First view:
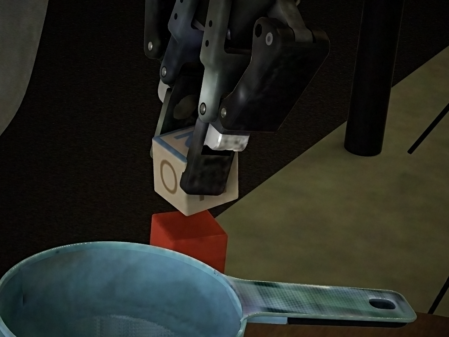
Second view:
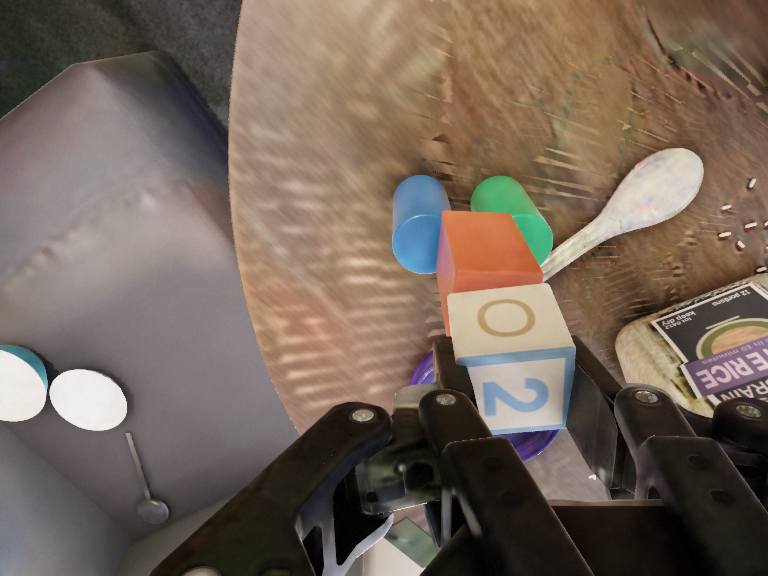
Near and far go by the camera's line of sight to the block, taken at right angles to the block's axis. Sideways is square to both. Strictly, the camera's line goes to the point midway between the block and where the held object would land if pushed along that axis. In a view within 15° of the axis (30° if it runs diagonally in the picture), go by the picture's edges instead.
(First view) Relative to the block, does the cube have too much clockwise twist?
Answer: No.

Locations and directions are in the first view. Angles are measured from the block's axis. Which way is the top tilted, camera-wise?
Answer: Toward the camera.

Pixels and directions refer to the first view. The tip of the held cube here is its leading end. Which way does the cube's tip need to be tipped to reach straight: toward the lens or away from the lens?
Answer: Toward the lens, by 3°.

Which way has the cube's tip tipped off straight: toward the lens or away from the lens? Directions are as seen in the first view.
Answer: Away from the lens, by 3°.

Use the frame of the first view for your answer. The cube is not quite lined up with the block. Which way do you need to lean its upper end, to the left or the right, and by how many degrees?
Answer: To the right, 6°

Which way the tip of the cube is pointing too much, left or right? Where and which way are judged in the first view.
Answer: It points too much to the right.

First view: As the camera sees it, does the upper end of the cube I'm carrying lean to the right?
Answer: No

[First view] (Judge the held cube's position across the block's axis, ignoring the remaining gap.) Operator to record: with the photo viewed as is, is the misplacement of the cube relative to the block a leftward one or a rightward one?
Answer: Rightward

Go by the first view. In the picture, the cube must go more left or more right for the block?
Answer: More left

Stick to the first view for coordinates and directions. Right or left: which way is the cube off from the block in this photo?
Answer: It's off to the right.

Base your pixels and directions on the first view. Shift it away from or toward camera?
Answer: Toward

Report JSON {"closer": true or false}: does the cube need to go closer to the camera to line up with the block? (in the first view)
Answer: {"closer": true}

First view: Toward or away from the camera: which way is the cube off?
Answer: Away from the camera
